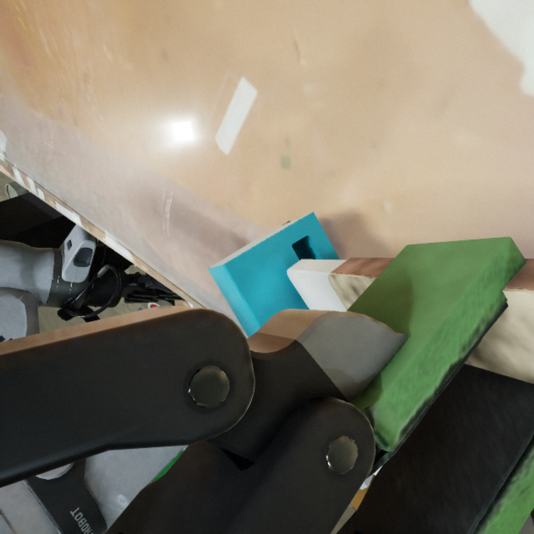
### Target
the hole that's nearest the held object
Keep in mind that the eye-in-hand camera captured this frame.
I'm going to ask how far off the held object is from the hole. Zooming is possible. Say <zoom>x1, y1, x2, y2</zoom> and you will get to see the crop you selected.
<zoom>220, 180, 400, 360</zoom>
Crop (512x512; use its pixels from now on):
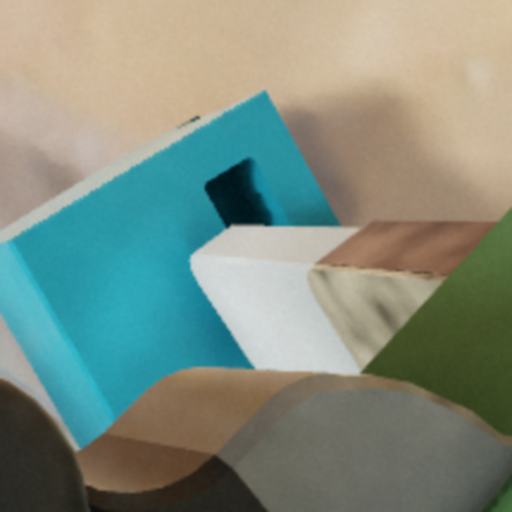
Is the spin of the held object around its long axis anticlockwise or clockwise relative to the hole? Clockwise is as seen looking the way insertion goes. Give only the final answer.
Anticlockwise
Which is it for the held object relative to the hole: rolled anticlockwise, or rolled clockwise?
Anticlockwise
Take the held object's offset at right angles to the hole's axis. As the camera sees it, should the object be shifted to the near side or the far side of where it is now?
the far side
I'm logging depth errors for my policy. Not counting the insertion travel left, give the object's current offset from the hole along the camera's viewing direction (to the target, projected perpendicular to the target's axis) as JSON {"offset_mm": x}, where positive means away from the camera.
{"offset_mm": -5.7}
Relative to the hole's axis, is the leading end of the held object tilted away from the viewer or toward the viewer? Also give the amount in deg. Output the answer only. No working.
Toward, 1 degree
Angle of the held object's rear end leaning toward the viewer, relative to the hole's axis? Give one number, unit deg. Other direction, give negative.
-1
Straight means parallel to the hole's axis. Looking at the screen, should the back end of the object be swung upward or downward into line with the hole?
upward
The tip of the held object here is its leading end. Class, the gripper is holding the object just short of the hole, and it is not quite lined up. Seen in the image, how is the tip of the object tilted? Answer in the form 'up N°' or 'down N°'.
up 4°
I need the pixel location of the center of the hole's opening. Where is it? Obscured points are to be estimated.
(266, 240)
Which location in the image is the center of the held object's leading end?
(244, 304)
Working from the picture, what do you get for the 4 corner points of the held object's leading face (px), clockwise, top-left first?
(184, 263), (228, 231), (301, 345), (259, 378)
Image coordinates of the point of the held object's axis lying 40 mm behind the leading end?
(377, 329)
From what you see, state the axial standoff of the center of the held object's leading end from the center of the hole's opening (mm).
4.3 mm
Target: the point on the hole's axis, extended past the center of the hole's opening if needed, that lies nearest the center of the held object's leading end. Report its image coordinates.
(277, 239)
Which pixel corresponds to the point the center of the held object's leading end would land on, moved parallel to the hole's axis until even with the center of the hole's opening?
(233, 304)
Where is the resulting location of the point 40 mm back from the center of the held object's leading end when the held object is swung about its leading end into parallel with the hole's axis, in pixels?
(368, 307)
